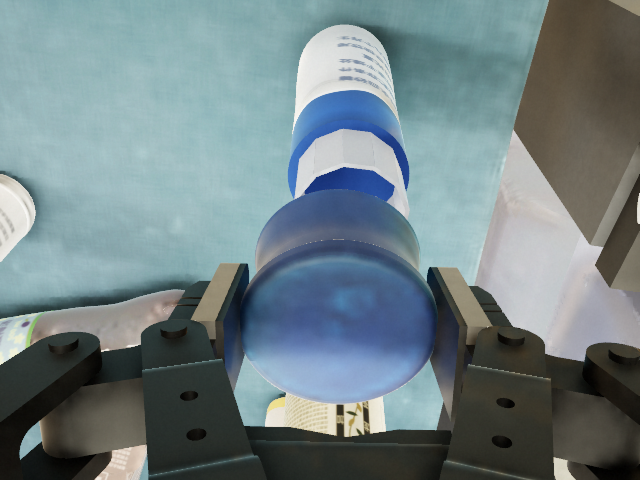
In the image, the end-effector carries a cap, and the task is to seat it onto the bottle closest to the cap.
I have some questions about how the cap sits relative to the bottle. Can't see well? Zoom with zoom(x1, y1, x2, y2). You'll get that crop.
zoom(180, 100, 510, 430)
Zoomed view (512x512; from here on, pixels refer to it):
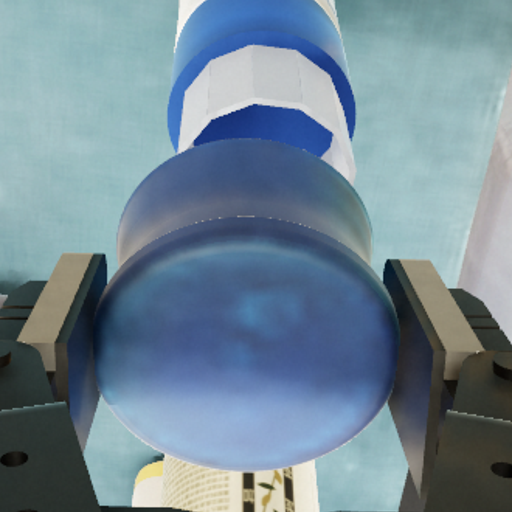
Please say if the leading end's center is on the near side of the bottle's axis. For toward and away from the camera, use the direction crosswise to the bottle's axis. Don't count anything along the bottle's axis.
yes
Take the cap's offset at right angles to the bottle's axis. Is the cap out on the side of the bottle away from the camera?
No
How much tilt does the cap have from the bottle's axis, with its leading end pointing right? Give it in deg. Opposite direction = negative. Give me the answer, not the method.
0
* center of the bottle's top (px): (263, 180)
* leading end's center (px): (244, 250)
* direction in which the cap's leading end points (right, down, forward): [0.02, -0.53, 0.85]
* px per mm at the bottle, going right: 4.6
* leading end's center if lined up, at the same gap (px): (267, 273)
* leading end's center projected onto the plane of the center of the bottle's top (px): (243, 159)
